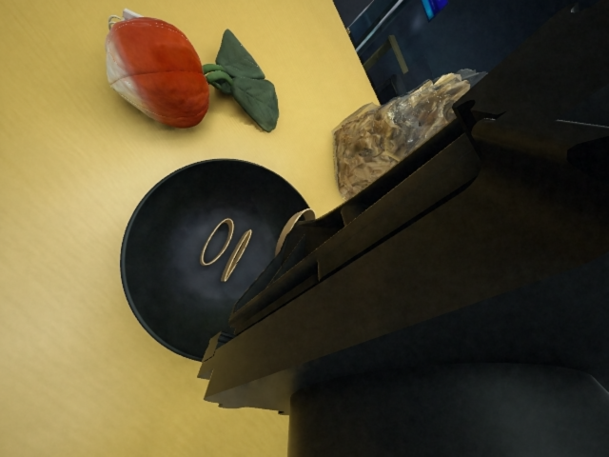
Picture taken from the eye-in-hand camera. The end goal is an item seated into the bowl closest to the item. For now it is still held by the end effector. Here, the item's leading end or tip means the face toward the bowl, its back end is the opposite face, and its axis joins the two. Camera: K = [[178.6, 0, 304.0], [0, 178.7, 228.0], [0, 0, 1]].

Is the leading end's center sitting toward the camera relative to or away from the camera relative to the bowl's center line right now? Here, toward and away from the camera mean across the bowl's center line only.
Away

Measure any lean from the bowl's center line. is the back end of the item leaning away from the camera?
no
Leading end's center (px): (291,238)
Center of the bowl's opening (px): (255,249)
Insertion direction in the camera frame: [-0.62, 0.19, 0.76]
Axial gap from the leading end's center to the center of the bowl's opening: 29.8 mm
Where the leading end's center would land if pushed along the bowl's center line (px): (274,243)
